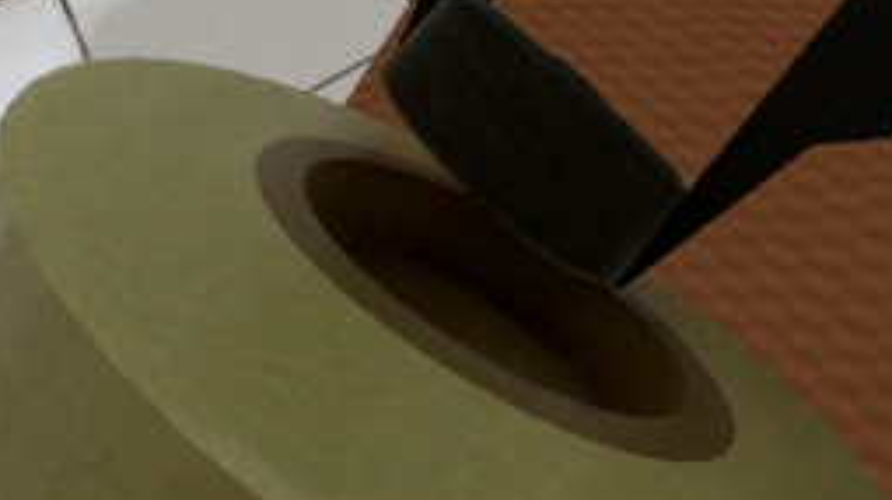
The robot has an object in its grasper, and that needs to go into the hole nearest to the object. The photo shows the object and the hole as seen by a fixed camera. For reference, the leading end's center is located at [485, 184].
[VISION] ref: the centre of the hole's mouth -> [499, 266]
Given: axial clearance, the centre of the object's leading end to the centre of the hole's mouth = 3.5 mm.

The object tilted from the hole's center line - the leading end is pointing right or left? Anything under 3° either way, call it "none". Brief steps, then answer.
Leading end at [485, 184]
10 mm back along its center line: [535, 127]
If it were straight, that would be at [522, 117]
The difference has a component of 16.0 px right
At about 7.53 px/mm, that's 16.0 / 7.53 = 2.1 mm
Its rear end leans asin(2.1 / 10) = 12° that way, so its leading end points left
Final answer: left
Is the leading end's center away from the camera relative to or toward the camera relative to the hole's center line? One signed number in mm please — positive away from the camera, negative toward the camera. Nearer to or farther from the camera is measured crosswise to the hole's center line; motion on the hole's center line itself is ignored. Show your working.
Leading end at [485, 184], hole at [499, 266]
Gap along the axis ≈ 3.5 mm
Pushed straight in, it lands at [472, 207]
Its miss has a component of 36.8 px away from the camera
Scale that way ≈ 2.15 px/mm
Offset = 36.8 / 2.15 = 17.1 mm
Final answer: +17.1
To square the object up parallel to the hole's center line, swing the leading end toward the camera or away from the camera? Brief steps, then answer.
If it were straight, the object would be seen about 79° from end-on
It's seen about 81° from end-on
Its rear end leans 81 - 79 = 2° away from the camera, so its leading end points toward the camera
Final answer: away
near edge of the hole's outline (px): [467, 348]
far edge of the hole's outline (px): [516, 222]
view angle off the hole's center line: 74°
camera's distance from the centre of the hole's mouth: 8.1 cm
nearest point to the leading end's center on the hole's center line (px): [515, 237]
